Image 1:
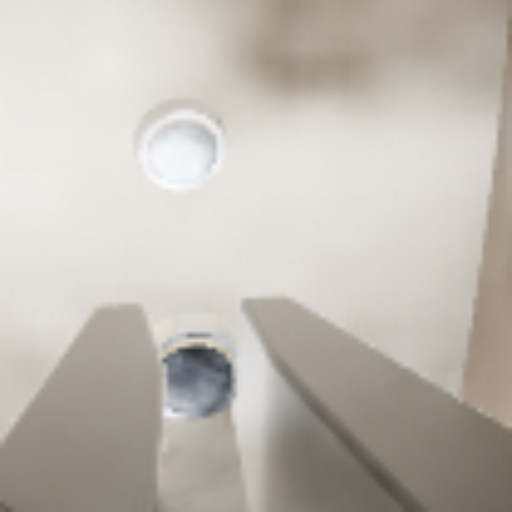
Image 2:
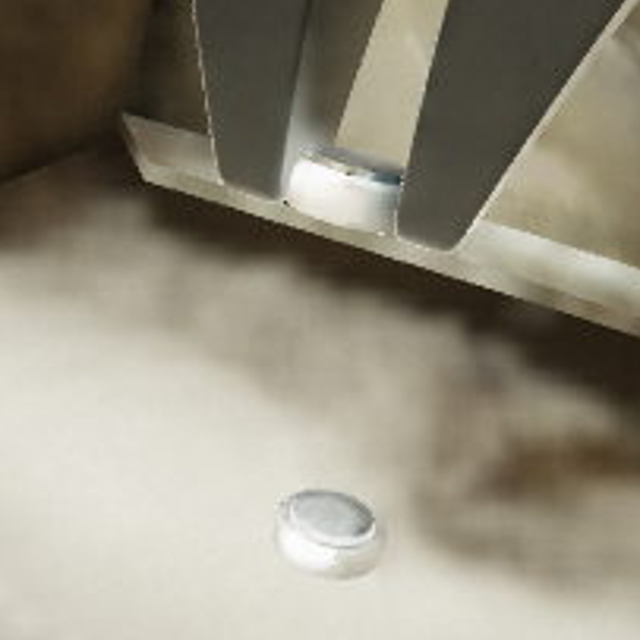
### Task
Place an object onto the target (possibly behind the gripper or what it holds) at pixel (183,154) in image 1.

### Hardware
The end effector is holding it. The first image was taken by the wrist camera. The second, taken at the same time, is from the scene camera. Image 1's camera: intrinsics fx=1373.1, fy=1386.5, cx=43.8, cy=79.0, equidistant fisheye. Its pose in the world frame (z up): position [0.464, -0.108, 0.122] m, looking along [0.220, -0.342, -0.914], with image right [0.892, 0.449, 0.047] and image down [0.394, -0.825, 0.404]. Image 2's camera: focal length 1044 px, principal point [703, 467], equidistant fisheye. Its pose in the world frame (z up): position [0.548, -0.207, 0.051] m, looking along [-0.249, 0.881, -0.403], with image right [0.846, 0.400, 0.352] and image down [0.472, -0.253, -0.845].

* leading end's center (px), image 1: [188, 357]
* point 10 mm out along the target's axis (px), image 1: [199, 206]
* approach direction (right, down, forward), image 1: [-0.05, -0.40, 0.91]
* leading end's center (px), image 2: [349, 213]
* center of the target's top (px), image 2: [334, 510]
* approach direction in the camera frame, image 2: [-0.35, 0.84, 0.40]
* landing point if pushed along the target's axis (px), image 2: [278, 536]
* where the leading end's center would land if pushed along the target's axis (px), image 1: [153, 208]
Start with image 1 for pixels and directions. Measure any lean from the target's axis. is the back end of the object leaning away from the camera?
no
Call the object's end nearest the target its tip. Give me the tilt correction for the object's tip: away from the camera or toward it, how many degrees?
Toward the camera, 5°
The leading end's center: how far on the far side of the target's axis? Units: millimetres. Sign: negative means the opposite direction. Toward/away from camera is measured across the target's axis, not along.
4.7
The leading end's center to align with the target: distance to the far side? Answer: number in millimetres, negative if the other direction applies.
-4.7
